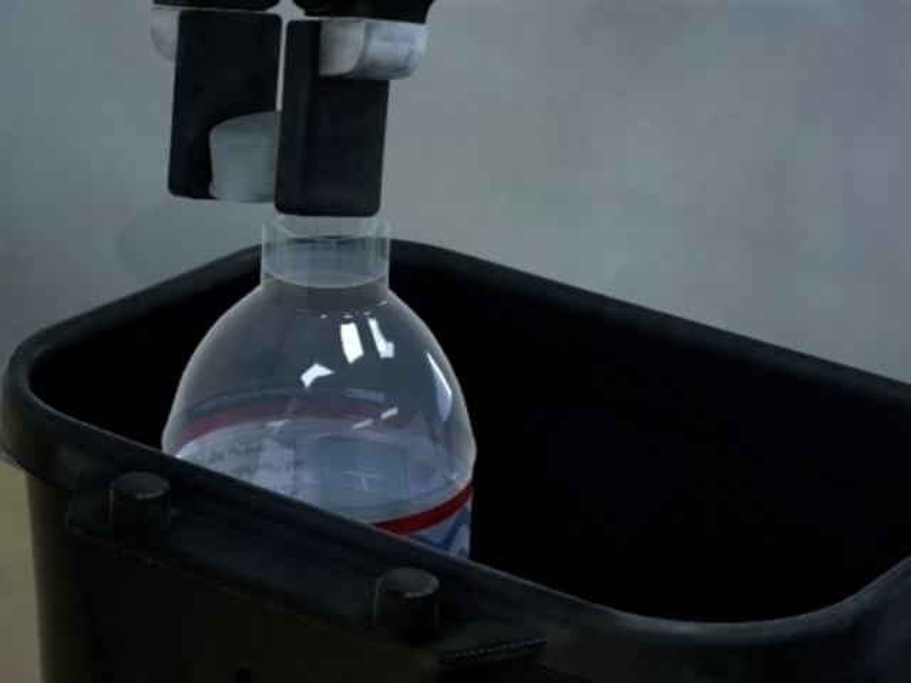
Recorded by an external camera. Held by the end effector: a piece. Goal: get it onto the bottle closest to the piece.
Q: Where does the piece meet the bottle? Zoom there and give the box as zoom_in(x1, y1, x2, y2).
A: zoom_in(130, 20, 450, 340)
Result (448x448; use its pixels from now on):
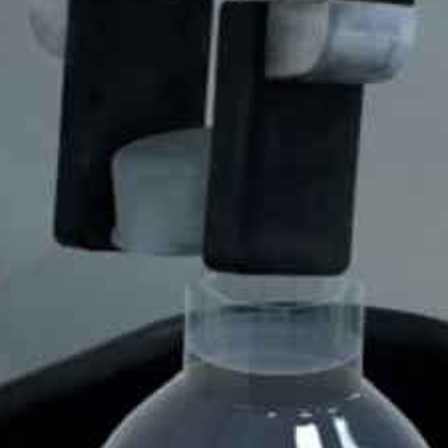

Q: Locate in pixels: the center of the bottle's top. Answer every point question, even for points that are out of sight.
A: (275, 284)

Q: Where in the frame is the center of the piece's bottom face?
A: (217, 230)

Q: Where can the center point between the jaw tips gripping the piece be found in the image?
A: (198, 262)

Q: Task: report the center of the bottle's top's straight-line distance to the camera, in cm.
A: 58.3 cm

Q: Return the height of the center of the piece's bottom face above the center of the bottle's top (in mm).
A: 10 mm

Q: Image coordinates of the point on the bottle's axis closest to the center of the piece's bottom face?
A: (277, 219)

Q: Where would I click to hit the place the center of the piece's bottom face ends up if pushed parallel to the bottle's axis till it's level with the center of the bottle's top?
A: (215, 296)

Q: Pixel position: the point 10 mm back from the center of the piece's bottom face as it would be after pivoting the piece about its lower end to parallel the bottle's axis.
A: (219, 162)

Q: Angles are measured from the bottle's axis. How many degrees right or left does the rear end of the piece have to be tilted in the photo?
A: 8° right.

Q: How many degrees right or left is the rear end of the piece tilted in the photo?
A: 8° left.

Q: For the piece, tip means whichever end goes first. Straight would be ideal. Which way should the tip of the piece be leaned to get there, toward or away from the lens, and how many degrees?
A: Away from the lens, 5°

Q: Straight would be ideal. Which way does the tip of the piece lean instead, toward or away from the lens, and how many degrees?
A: Toward the lens, 5°

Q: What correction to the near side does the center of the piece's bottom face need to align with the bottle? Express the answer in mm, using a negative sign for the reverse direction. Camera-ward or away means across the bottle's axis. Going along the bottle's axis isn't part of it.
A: -6

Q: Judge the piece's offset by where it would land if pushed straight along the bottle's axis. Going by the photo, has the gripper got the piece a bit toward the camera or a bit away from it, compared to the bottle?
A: A bit toward the camera, 6 mm.
